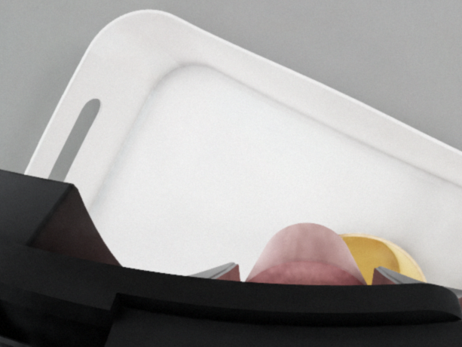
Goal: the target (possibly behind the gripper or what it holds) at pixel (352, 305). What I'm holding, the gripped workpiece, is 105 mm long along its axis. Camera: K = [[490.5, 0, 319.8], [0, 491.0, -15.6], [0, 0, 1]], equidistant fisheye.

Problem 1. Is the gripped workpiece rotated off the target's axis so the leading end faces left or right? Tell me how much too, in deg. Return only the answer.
7° left
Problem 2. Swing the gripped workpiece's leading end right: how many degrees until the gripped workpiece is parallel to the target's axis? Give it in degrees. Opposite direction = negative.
7
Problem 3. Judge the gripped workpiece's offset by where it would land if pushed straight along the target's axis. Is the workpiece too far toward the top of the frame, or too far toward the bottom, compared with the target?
Too far toward the top
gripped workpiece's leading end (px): (306, 265)
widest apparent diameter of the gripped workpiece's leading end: 91 px
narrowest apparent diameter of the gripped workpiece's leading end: 84 px
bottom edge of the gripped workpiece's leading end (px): (306, 307)
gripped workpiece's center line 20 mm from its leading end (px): (306, 273)
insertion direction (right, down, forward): [0.10, 0.36, 0.93]
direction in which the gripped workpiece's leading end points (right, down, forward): [-0.02, 0.37, 0.93]
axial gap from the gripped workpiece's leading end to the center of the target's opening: 7 mm
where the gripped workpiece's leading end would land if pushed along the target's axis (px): (308, 263)
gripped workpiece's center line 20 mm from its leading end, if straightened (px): (300, 274)
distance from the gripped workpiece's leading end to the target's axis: 32 mm
